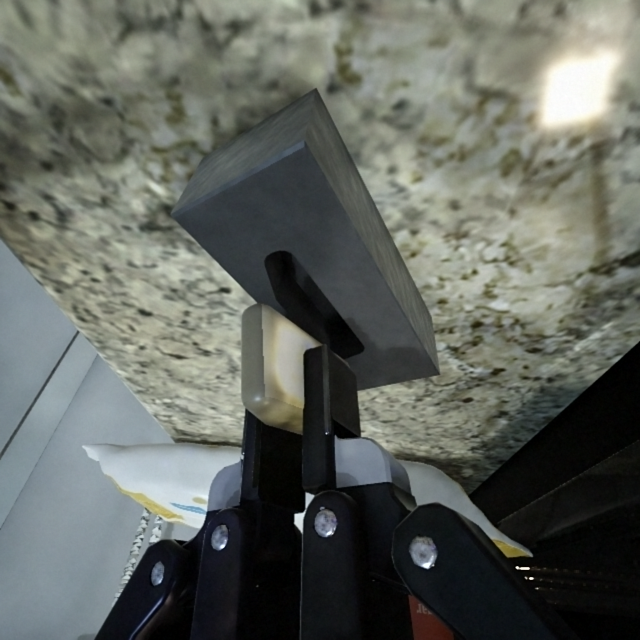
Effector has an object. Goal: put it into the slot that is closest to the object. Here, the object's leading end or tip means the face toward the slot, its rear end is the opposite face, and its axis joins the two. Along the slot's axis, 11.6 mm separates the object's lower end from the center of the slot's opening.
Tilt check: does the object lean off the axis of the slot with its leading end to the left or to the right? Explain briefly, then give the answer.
Leading end at [296, 342]
20 mm back along its center line: [301, 403]
If it were straight, that would be at [288, 399]
The difference has a component of 14.2 px to the right
At about 3.5 px/mm, that's 14.2 / 3.5 = 4.1 mm
Its rear end leans asin(4.1 / 20) = 12° that way, so its leading end points to the left
Answer: Left
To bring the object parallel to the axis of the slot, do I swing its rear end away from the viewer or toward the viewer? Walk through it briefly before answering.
Leading end at [296, 342]
20 mm back along its center line: [301, 403]
If it were straight, that would be at [288, 399]
The difference has a component of 4.1 px away from the viewer
At about 1.59 px/mm, that's 4.1 / 1.59 = 2.6 mm
Its rear end leans asin(2.6 / 20) = 7° that way, so its leading end points toward the viewer
Answer: Toward
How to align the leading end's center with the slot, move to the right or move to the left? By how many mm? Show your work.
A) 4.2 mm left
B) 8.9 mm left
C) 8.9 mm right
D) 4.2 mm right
Leading end at [296, 342], slot at [313, 314]
Gap along the axis ≈ 11.6 mm
Pushed straight in, it lands at [300, 314]
Its miss has a component of 12.6 px to the left
Scale that way ≈ 2.97 px/mm
Offset = 12.6 / 2.97 = 4.2 mm
Answer: D
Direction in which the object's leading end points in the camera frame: [-0.11, -0.85, 0.51]
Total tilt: 14 degrees
